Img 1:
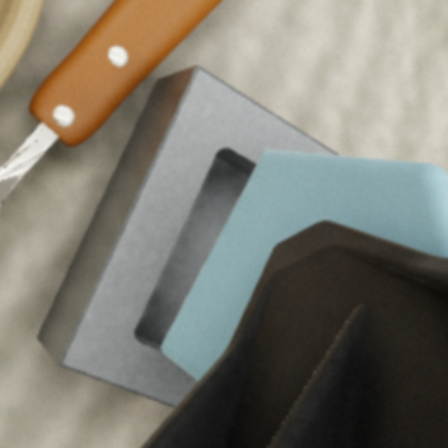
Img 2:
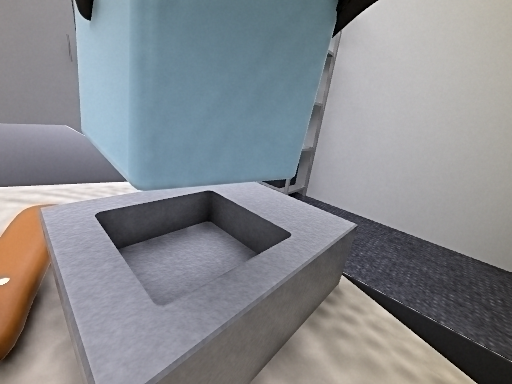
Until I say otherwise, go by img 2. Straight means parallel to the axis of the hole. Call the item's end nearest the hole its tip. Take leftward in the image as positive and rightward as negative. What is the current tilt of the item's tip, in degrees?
4°
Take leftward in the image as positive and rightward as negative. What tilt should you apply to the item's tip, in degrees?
-4°
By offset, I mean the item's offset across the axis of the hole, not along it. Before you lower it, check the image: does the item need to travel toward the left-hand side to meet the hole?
No
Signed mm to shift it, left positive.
-2.2 mm
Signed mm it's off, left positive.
2.2 mm
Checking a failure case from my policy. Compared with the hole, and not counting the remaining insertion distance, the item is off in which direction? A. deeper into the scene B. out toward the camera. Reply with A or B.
B
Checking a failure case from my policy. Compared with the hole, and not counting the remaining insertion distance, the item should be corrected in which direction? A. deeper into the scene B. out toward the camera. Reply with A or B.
A
